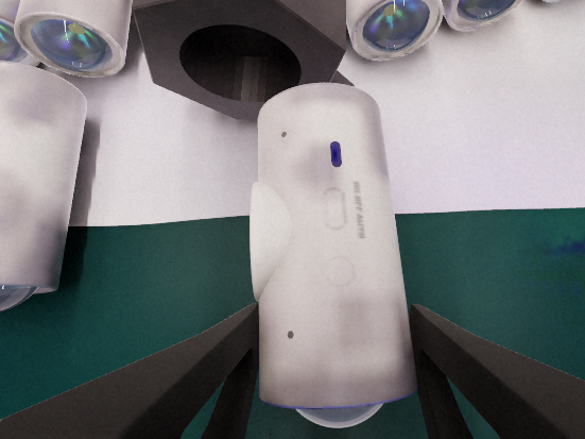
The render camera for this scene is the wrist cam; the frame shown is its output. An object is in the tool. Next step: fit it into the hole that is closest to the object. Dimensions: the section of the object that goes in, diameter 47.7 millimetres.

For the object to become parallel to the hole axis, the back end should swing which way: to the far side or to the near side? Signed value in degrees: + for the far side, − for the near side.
1
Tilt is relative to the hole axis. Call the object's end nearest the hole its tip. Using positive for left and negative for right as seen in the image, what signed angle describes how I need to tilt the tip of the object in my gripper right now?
-5°
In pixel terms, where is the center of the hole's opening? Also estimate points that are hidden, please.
(242, 69)
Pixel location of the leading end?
(319, 117)
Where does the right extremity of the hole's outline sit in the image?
(301, 75)
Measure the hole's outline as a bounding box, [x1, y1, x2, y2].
[179, 24, 301, 102]
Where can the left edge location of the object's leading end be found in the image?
(257, 116)
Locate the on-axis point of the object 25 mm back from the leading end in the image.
(323, 176)
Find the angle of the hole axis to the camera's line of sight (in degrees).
54
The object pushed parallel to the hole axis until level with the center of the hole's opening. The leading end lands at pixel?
(320, 72)
